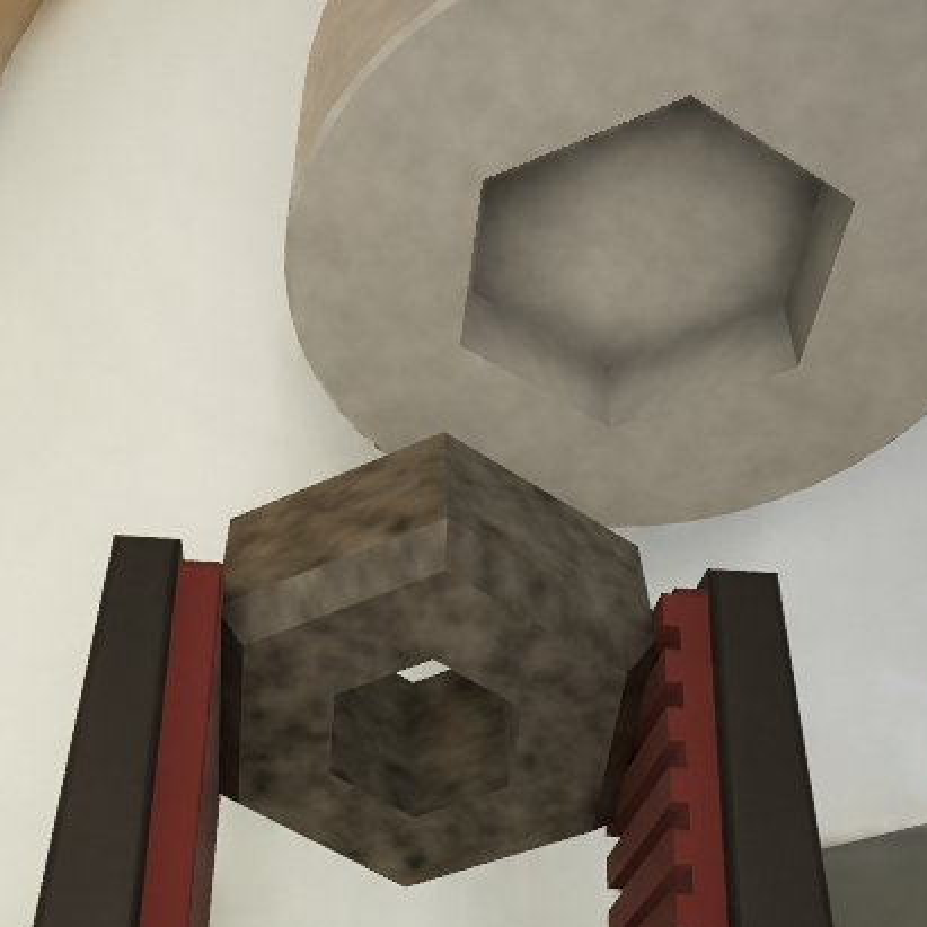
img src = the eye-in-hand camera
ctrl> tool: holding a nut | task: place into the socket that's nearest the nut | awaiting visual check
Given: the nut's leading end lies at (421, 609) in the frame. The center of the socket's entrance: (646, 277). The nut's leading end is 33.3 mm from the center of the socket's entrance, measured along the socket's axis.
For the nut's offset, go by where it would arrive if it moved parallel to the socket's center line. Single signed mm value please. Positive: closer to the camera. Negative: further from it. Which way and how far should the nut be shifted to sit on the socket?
5.1
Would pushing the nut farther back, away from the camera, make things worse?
Yes
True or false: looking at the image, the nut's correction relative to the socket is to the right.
True
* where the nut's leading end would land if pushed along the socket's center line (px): (426, 341)
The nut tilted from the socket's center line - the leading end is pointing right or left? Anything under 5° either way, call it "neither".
neither
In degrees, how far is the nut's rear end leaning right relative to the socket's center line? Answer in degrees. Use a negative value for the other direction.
2
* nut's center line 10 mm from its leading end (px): (422, 691)
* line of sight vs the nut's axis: 37°
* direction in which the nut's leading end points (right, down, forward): [0.09, -0.58, 0.81]
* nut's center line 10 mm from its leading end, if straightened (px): (419, 710)
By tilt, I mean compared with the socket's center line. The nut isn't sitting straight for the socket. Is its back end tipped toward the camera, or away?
Toward
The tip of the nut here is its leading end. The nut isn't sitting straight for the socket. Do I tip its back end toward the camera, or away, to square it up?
Away
